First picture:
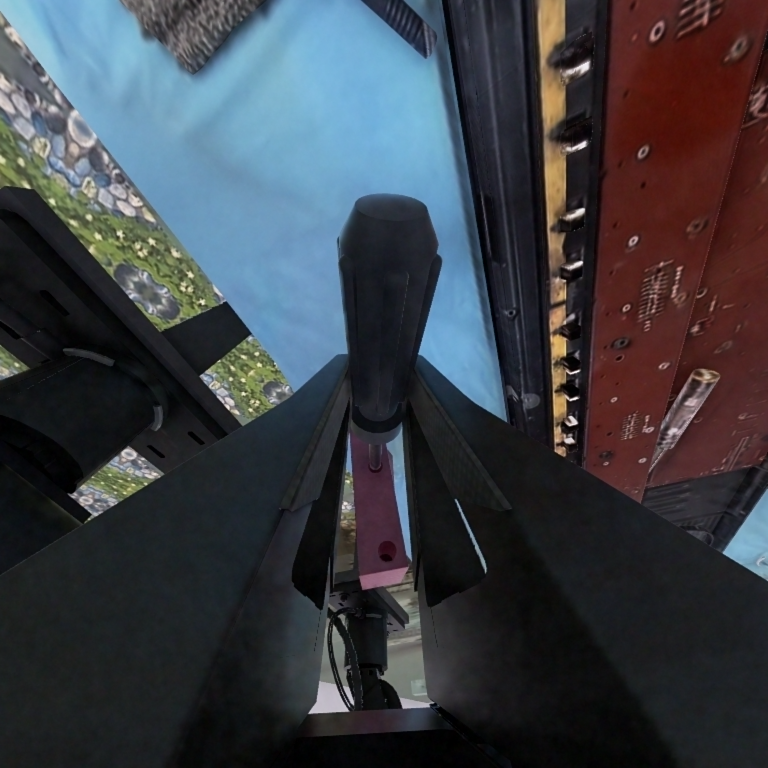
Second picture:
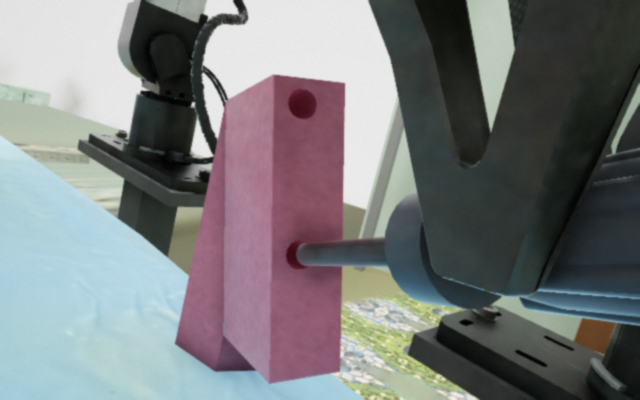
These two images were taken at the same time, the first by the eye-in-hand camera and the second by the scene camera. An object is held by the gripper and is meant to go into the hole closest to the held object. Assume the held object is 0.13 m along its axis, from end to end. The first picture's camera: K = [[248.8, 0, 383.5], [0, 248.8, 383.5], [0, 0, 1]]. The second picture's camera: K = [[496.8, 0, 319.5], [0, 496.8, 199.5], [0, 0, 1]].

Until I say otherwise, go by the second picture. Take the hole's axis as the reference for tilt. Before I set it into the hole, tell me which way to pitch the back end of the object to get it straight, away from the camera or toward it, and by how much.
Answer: Away from the camera by 3°
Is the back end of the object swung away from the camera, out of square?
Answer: No
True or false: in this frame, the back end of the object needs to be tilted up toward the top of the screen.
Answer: False
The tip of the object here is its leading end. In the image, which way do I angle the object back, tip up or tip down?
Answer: Tip up
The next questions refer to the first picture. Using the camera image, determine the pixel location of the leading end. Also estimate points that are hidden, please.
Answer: (375, 465)
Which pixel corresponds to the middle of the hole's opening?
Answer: (375, 466)
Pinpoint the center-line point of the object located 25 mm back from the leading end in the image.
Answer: (376, 448)
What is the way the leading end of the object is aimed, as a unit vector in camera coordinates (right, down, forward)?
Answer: [-0.05, 0.60, 0.80]
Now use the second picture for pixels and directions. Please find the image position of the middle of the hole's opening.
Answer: (300, 254)
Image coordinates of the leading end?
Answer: (304, 254)
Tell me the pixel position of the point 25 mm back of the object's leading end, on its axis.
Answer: (347, 252)
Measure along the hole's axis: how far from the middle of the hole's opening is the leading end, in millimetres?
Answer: 2 mm
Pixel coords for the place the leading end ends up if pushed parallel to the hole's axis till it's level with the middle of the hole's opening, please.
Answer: (301, 253)
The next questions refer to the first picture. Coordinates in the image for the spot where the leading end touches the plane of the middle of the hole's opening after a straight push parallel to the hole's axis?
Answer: (375, 466)
